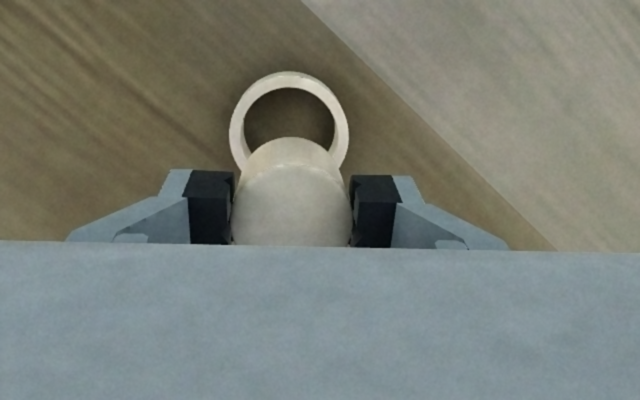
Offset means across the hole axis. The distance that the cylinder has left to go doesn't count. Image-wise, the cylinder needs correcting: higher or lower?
Higher
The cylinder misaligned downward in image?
Yes
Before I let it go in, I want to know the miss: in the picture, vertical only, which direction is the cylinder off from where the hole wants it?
Down
